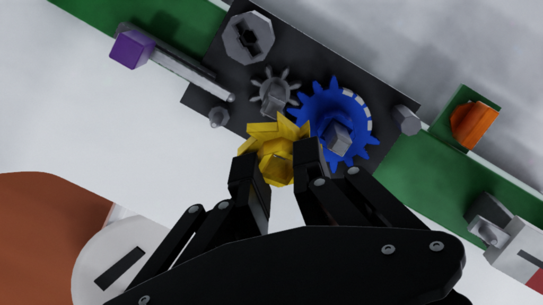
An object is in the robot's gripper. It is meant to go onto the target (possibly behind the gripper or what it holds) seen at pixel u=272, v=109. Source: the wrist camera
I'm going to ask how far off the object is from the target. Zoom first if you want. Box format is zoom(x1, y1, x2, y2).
zoom(200, 100, 330, 230)
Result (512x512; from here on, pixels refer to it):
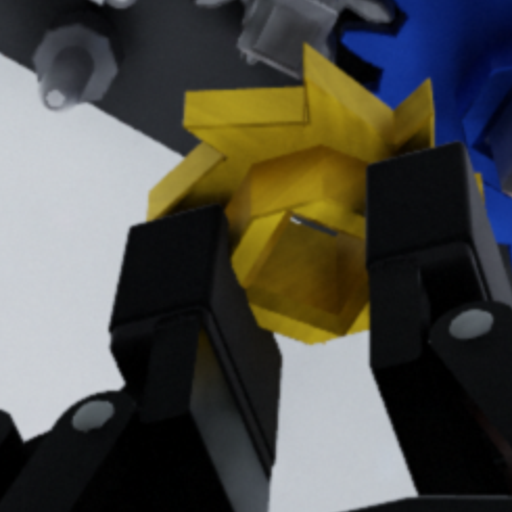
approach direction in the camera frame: [0.03, -0.32, 0.95]
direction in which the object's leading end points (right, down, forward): [0.00, -0.61, 0.79]
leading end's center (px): (314, 180)

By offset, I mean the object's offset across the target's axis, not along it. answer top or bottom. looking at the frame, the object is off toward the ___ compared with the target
bottom

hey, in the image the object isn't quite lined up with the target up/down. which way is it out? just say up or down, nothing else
down
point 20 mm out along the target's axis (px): (279, 86)
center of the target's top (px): (286, 37)

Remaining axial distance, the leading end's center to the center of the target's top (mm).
Can't tell exactly from nearly end-on: probably 5 to 26 mm. A side view would settle it.
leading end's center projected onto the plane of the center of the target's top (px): (317, 125)

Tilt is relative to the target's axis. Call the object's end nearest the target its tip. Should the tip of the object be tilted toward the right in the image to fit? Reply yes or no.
yes

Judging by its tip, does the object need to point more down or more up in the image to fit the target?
down

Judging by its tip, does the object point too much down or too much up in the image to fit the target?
up

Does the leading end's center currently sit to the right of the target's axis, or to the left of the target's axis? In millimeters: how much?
3.3 mm right

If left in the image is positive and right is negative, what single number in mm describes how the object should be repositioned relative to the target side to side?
+3.3 mm
